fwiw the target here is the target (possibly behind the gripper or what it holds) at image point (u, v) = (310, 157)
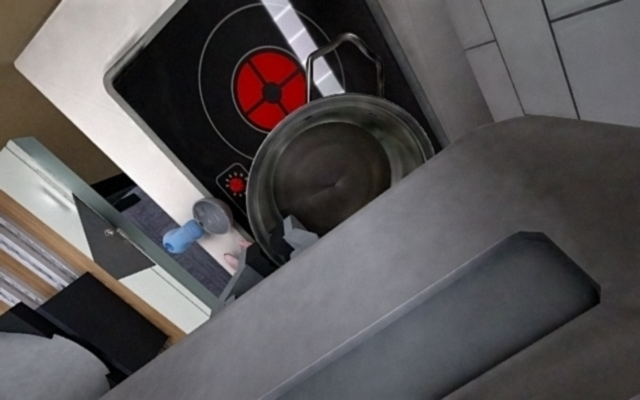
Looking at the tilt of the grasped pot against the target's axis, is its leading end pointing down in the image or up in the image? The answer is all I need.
down
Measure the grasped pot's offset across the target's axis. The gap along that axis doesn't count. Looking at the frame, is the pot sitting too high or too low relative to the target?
Too low
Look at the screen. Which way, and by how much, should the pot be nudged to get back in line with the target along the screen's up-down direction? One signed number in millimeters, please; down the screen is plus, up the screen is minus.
-4 mm
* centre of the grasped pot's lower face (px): [334, 185]
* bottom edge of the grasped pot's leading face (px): [334, 243]
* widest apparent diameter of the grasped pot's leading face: 132 px
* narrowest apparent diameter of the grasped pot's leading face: 122 px
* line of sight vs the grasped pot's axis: 22 deg
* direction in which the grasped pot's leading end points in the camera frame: [-0.20, -0.32, 0.93]
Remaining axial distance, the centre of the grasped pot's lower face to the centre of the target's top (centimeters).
Can't tell exactly when looking along the axis: about 4 to 6.1 cm. A side view would settle it.
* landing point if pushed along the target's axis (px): [333, 162]
